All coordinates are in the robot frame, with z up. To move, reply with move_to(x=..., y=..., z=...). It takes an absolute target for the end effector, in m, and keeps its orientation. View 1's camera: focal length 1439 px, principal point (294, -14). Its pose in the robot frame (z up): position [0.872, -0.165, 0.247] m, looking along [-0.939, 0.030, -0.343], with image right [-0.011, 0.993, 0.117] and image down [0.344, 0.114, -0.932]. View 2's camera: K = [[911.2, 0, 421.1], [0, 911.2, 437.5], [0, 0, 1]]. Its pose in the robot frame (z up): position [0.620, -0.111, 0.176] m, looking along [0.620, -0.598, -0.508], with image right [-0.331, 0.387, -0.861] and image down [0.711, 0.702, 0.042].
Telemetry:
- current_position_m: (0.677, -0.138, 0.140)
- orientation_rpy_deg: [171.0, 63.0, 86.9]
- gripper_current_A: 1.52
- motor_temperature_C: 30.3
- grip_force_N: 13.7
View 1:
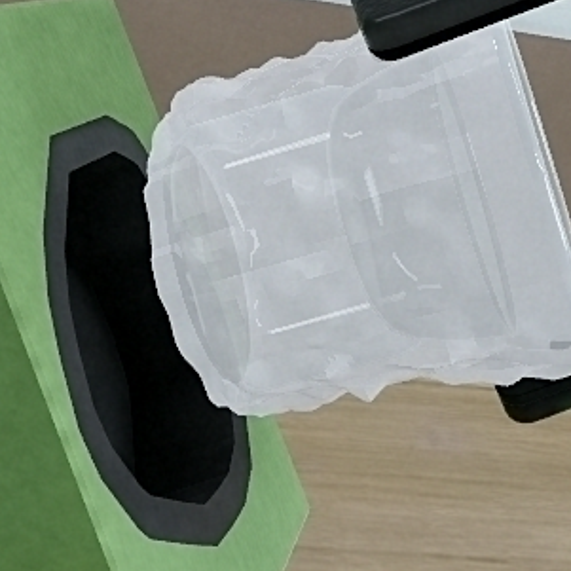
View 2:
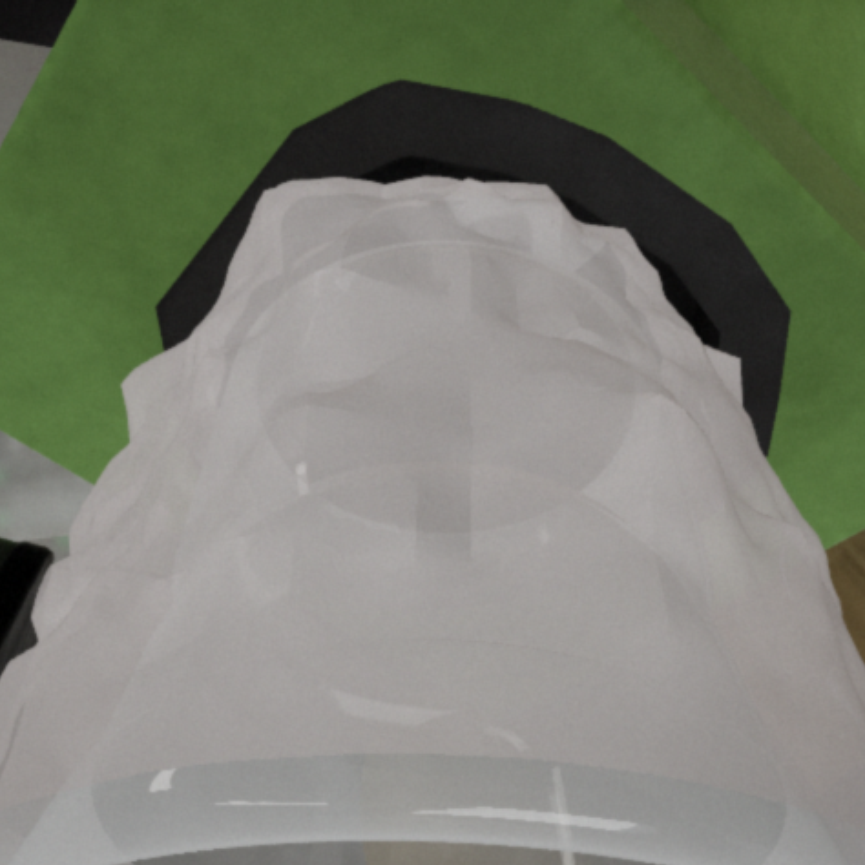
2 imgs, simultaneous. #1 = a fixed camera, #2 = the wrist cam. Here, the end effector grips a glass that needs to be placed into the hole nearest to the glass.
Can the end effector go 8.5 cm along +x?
move_to(x=0.762, y=-0.138, z=0.140)
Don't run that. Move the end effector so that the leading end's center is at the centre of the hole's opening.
move_to(x=0.684, y=-0.144, z=0.131)
